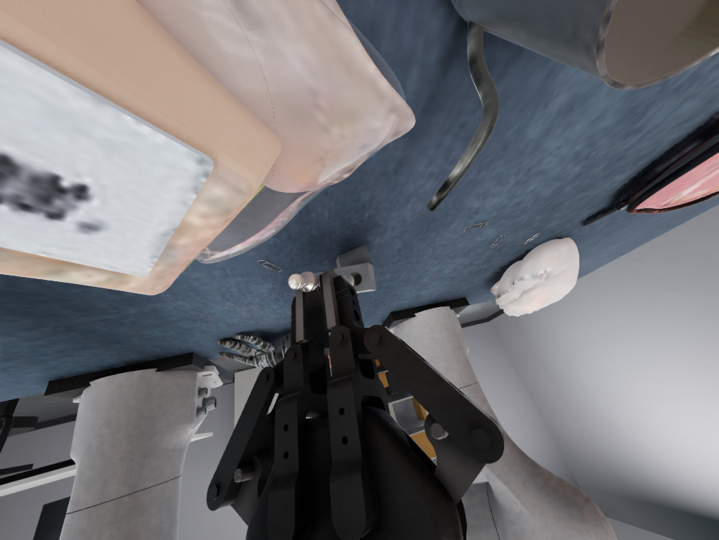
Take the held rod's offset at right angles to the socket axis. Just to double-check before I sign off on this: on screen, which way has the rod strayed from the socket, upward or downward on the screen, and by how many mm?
Downward, 3.3 mm

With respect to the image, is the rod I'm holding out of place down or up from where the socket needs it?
down

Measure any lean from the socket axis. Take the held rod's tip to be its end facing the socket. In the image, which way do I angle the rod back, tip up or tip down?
Tip down
